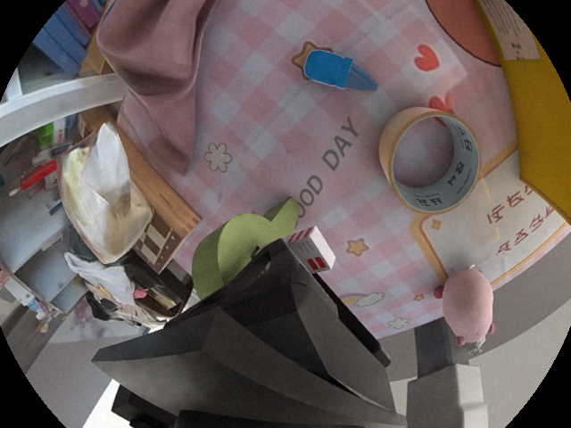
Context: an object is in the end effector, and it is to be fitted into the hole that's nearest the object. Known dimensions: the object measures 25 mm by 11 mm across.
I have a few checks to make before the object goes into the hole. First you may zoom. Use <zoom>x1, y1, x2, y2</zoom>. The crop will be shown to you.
<zoom>220, 200, 340, 320</zoom>
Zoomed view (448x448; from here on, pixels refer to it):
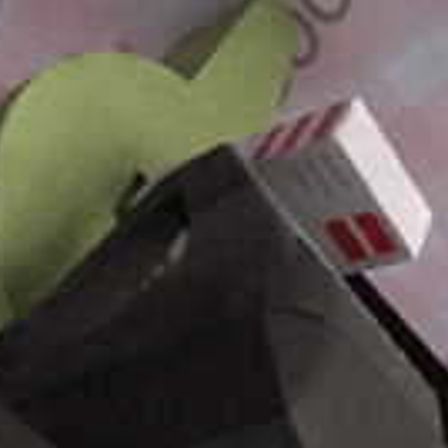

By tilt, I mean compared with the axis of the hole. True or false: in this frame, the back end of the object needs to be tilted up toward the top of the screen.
True

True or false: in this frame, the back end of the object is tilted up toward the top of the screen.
False

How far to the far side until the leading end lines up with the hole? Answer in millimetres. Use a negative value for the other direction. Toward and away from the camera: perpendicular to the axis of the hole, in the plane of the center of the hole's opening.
0.4

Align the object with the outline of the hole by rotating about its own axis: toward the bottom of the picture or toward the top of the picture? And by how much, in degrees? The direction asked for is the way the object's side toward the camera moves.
Down, 5.8°

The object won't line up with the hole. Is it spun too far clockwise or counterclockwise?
It's spun 5.8° too far clockwise.

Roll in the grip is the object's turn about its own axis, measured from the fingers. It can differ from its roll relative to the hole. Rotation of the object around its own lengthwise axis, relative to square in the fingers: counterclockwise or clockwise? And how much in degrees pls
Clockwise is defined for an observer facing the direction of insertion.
Clockwise, 5.5°

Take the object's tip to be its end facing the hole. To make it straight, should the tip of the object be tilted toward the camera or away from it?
The tip should be tilted 5.6° toward the camera.

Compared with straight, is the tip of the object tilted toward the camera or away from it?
The tip is tilted 5.6° away from the camera.

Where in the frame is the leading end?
(181, 236)

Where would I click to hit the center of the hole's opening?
(172, 240)

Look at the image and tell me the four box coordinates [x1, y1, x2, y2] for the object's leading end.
[126, 167, 230, 303]

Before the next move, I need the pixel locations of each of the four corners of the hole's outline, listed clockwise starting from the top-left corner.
(138, 168), (226, 262), (206, 310), (111, 214)

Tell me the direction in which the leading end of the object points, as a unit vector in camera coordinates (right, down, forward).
[-0.73, 0.33, 0.60]

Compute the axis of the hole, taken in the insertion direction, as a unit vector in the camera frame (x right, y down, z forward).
[-0.75, 0.43, 0.50]

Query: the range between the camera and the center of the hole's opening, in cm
15.1 cm

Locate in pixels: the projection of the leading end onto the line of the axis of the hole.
(182, 236)

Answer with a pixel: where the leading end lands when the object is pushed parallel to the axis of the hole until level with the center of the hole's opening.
(170, 240)

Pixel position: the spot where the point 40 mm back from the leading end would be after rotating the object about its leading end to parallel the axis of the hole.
(359, 161)
